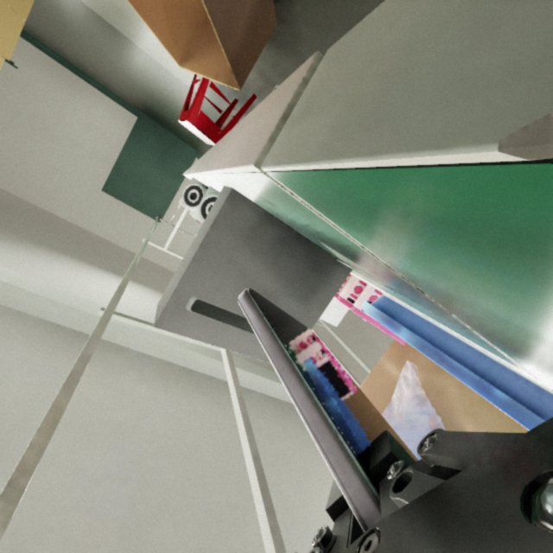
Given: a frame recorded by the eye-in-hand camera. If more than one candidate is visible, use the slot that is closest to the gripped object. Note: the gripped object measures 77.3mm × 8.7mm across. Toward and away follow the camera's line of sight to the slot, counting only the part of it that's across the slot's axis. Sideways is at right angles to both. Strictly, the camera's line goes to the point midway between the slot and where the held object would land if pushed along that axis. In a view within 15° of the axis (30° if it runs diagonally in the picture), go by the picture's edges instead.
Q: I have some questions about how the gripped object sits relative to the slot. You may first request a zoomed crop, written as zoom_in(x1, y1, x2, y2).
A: zoom_in(150, 220, 430, 500)
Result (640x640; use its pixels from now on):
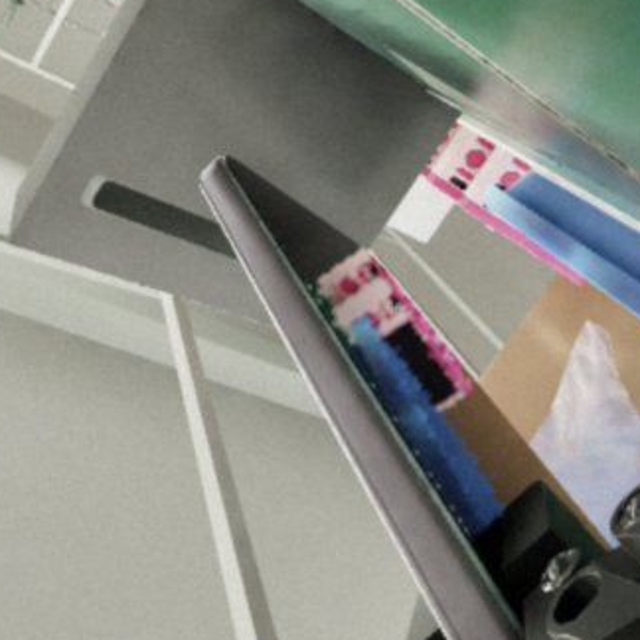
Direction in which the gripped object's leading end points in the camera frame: [-0.43, -0.50, 0.75]

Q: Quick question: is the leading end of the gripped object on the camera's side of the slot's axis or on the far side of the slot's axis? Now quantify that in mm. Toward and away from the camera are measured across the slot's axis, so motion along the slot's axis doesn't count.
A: Camera's side, 12 mm
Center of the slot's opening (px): (208, 234)
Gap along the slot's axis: 31 mm
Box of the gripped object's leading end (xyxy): [205, 153, 360, 264]

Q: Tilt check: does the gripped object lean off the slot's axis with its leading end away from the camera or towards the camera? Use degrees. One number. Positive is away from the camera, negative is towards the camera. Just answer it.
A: -12
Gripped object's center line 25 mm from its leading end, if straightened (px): (330, 268)
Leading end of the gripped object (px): (294, 216)
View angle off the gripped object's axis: 49°

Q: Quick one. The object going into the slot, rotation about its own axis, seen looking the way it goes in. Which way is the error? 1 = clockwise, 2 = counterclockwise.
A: 1

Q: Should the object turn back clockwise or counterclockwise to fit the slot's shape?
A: counterclockwise

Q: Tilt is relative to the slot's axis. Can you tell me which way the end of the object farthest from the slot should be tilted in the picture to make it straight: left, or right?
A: Left

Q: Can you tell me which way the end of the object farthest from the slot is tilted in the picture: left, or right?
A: Right
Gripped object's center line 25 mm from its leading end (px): (339, 279)
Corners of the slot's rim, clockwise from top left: (105, 178), (307, 258), (293, 280), (89, 205)
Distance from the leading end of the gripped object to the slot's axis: 28 mm
